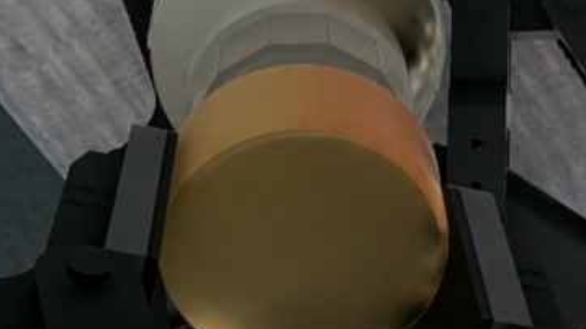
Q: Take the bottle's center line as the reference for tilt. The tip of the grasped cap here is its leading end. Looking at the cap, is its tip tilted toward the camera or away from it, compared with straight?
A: toward
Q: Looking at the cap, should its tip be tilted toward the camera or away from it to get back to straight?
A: away
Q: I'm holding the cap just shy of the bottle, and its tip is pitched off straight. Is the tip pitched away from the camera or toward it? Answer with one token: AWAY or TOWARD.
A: TOWARD
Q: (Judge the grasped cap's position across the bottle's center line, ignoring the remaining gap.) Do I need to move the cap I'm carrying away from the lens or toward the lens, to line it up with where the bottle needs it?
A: I need to move it toward the lens.
